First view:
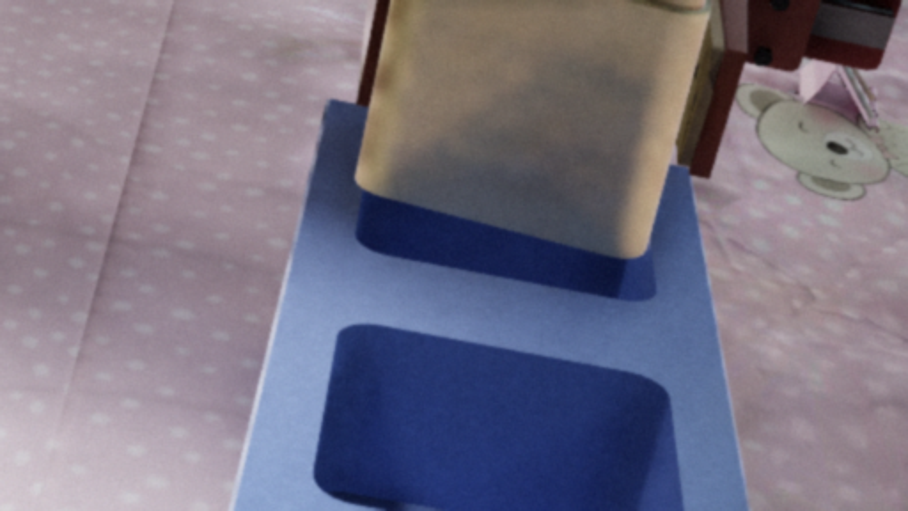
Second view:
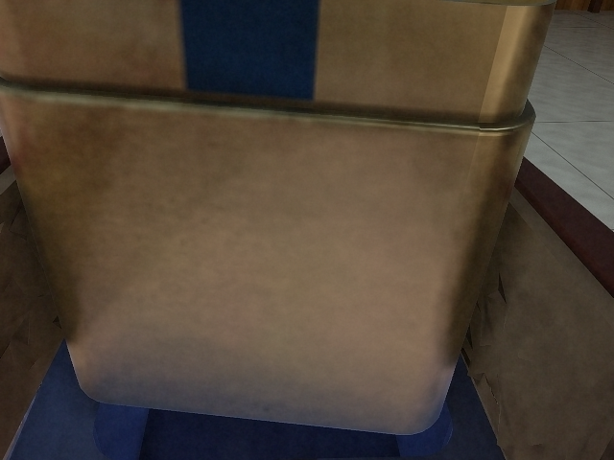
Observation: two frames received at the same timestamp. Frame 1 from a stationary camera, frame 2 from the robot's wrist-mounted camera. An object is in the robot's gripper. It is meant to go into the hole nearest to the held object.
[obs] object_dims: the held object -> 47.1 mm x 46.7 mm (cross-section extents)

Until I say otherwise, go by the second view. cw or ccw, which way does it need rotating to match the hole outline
ccw
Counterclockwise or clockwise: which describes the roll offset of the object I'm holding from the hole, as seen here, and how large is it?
Clockwise, 8°.
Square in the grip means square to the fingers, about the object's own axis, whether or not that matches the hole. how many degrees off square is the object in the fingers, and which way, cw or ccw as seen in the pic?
8° cw
